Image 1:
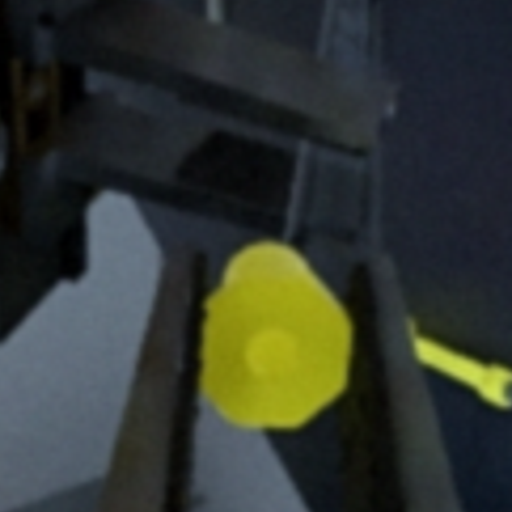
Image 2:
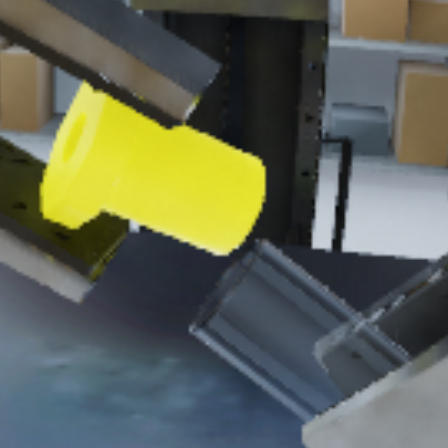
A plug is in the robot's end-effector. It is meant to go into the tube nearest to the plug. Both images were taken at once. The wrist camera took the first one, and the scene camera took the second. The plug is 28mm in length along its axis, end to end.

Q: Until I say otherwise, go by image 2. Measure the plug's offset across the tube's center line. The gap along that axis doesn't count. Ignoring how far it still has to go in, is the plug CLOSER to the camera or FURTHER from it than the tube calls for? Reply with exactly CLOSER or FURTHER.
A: CLOSER
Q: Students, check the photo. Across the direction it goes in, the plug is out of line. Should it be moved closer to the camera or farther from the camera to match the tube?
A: Farther
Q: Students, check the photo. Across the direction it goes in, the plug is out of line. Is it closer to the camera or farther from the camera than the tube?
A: Closer
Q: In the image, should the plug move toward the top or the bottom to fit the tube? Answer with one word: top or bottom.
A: bottom
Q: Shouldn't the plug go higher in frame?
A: No
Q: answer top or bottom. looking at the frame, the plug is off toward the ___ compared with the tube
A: top
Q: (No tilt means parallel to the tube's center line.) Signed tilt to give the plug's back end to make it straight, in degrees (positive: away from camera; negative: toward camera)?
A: +19°
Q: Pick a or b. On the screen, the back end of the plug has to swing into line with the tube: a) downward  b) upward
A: b
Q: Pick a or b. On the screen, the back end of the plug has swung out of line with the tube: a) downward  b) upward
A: a
